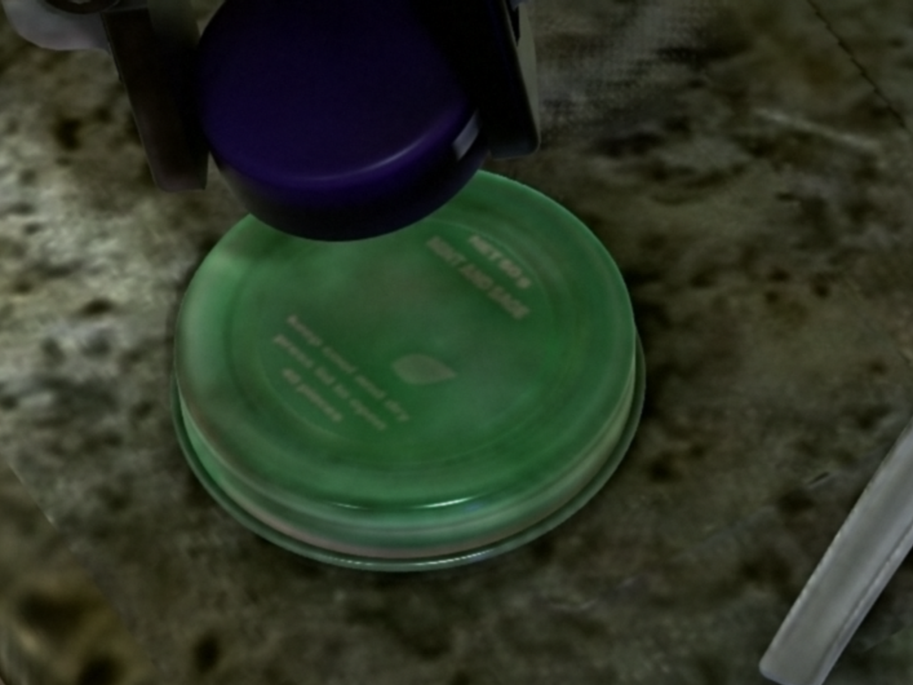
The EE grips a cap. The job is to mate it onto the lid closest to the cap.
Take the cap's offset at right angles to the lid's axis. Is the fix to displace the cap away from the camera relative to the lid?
Yes
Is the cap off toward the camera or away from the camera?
toward the camera
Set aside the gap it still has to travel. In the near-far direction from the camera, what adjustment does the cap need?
Move it farther from the camera.
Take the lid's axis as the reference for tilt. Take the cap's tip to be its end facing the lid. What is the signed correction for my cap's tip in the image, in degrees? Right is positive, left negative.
-10°
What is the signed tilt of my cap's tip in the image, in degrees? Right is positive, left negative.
10°
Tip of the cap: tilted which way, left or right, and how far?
10° to the right
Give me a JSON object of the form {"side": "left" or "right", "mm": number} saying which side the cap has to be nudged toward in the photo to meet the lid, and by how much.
{"side": "right", "mm": 4.1}
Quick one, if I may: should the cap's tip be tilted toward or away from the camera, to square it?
Toward
